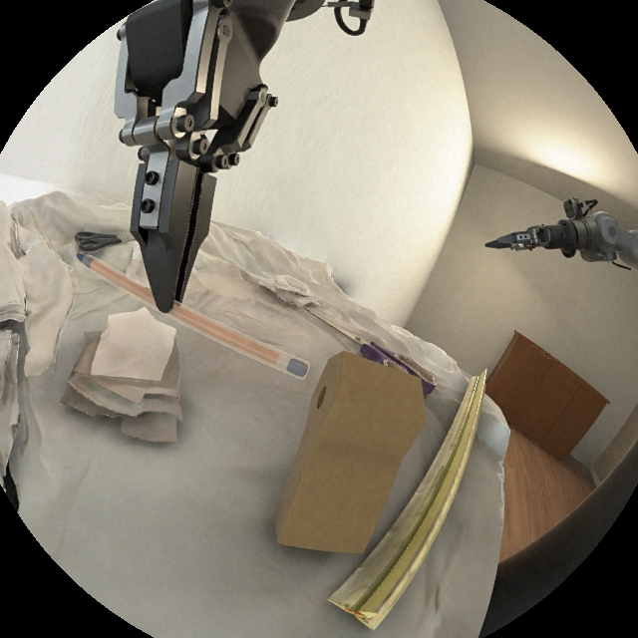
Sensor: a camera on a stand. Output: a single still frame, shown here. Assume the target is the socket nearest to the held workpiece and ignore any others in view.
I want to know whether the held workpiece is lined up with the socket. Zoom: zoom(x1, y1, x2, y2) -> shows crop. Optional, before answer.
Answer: zoom(230, 280, 380, 430)
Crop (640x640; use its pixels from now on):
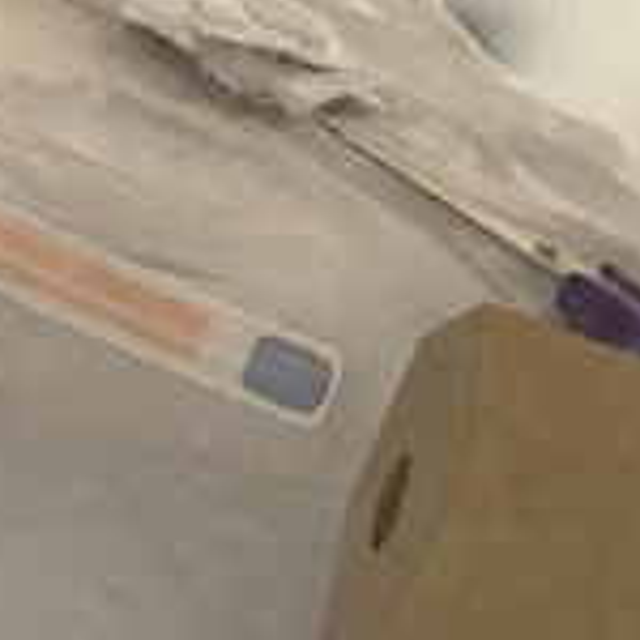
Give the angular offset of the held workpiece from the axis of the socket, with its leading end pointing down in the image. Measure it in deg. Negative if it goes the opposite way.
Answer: 3
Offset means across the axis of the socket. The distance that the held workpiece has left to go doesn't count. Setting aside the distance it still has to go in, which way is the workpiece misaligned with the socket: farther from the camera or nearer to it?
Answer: Farther
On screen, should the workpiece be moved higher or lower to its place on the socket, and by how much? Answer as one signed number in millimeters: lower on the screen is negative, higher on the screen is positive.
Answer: -8 mm
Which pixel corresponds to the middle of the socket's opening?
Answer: [390, 501]
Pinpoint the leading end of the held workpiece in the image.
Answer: [328, 391]
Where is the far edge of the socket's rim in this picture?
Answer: [380, 496]
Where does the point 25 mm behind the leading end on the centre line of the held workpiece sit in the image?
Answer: [89, 288]
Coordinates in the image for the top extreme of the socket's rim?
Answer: [407, 451]
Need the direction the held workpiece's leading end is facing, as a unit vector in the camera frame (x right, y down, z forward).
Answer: [0.91, 0.40, 0.09]
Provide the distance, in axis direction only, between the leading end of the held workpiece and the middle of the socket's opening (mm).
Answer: 8 mm
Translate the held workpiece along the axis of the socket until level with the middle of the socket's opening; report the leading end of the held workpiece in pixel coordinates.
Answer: [407, 419]
